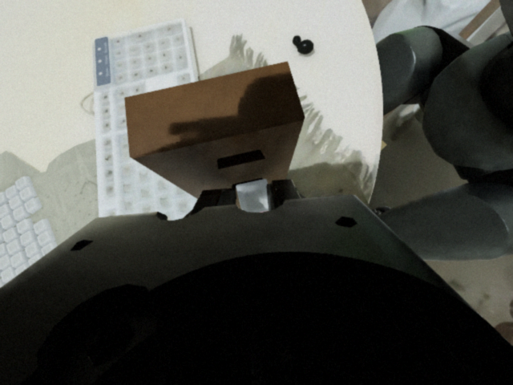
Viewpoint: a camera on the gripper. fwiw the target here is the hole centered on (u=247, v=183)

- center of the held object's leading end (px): (251, 182)
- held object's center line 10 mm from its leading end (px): (255, 201)
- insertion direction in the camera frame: [-0.22, -0.95, 0.23]
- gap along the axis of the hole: 3.8 mm
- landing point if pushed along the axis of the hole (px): (249, 175)
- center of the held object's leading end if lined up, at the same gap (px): (249, 190)
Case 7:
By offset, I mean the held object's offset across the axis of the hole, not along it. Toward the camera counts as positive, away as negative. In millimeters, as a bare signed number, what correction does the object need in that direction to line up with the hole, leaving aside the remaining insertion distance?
-13.3
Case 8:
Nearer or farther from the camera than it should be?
nearer
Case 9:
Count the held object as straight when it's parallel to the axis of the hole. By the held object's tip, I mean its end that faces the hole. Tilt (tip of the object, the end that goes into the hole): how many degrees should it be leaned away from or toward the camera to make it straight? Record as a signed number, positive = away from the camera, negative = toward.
26°
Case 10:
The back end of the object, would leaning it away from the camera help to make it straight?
No
